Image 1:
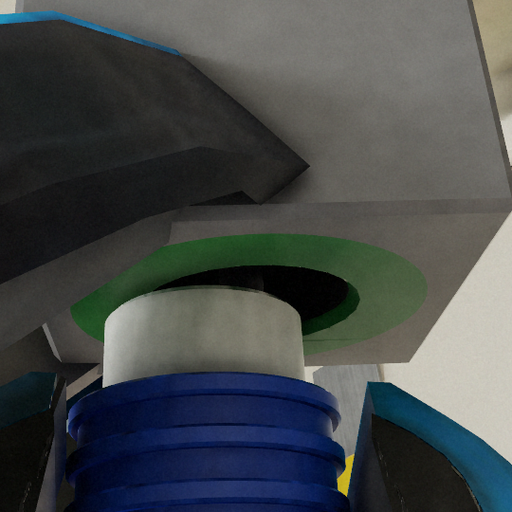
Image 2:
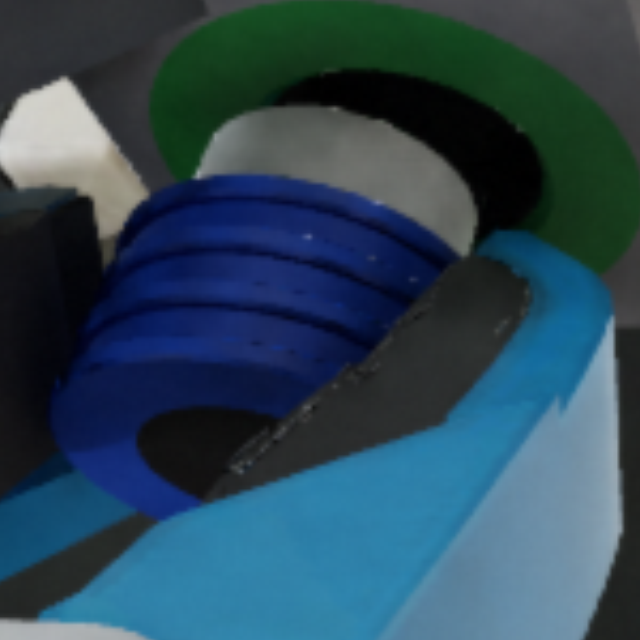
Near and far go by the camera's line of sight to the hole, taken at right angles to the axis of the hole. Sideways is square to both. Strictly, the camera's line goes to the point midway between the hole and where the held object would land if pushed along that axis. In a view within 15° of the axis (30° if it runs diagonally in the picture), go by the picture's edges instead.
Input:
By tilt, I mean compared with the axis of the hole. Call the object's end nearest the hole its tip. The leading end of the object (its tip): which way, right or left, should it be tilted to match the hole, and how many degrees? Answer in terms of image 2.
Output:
Left, 2°
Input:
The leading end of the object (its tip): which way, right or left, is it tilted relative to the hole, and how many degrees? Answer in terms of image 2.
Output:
Right, 2°
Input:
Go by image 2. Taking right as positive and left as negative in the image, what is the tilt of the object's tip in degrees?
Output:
2°
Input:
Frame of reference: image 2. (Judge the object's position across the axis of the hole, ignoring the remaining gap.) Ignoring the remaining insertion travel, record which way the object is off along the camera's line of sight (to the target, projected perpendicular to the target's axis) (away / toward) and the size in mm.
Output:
Away, 5.1 mm
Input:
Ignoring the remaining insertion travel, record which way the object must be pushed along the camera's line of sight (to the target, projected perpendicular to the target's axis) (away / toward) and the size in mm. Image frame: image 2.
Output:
Toward, 5.1 mm
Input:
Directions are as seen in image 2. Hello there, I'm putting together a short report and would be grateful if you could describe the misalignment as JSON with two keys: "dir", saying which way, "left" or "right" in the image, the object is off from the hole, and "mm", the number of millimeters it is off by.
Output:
{"dir": "left", "mm": 5.8}
